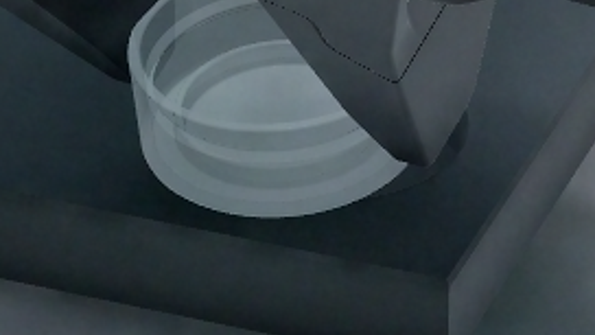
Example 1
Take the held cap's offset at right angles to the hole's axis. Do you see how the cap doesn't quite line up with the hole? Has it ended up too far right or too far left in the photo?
It's ended up too far left.

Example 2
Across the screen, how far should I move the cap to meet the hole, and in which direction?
3.2 mm to the right

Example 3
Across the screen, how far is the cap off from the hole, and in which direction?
3.2 mm to the left

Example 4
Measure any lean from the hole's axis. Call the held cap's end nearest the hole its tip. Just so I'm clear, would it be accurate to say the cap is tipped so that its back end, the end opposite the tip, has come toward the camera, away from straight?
Yes

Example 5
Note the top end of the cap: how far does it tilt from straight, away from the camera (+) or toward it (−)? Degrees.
-6°

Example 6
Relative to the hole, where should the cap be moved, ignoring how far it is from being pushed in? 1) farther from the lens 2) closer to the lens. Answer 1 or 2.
1

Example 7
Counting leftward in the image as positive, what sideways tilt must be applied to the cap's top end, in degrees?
-4°
